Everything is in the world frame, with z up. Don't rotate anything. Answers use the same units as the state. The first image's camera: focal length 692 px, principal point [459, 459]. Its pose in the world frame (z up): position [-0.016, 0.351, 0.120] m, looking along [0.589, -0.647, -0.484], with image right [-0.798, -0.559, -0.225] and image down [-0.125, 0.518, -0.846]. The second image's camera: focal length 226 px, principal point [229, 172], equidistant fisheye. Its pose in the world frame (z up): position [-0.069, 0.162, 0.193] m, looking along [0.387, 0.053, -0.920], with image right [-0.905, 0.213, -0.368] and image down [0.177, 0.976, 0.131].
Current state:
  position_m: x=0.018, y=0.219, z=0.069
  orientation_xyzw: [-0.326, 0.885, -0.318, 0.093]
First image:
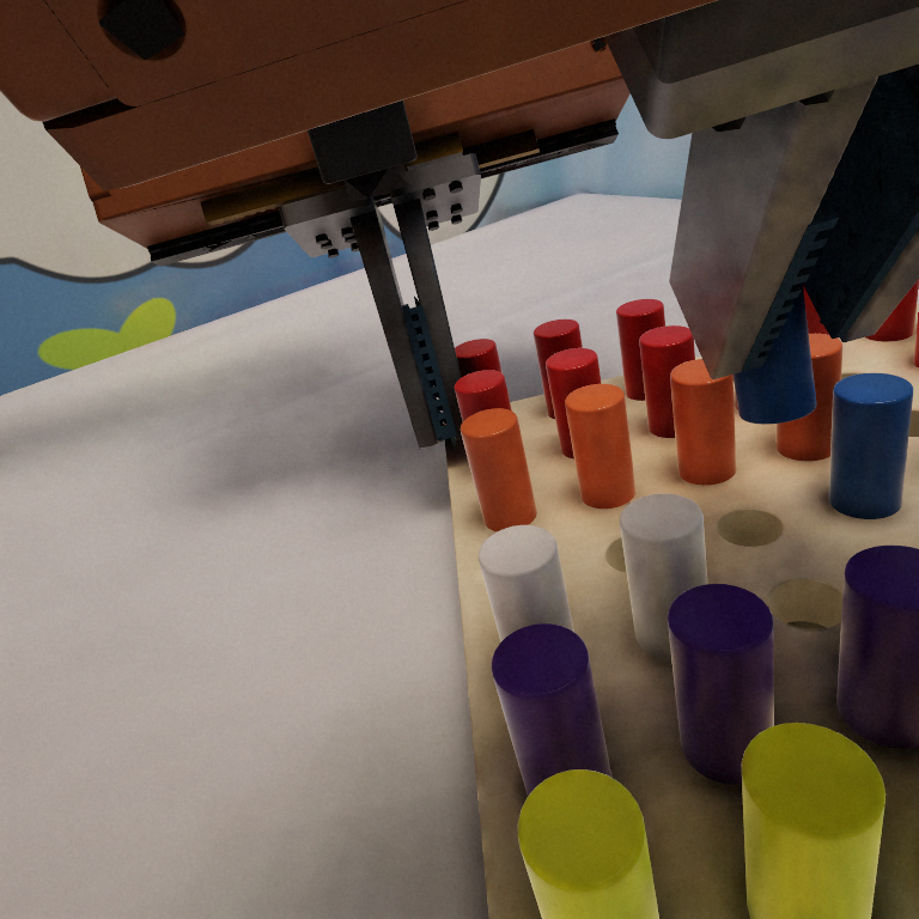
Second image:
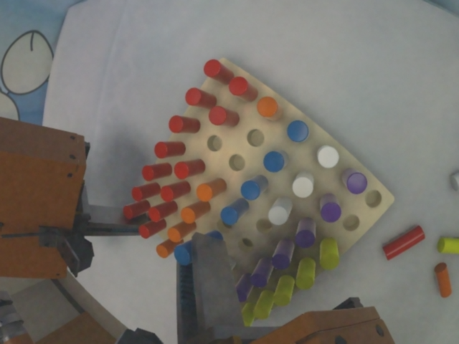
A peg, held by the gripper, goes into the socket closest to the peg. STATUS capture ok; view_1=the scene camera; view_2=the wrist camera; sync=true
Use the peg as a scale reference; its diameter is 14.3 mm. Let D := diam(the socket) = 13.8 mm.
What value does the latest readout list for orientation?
[-0.326, 0.885, -0.318, 0.093]
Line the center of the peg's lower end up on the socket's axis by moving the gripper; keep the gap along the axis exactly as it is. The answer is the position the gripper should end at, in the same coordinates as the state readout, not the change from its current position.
x=0.024, y=0.219, z=0.069
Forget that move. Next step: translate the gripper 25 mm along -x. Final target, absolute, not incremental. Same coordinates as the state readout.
x=-0.007, y=0.219, z=0.069
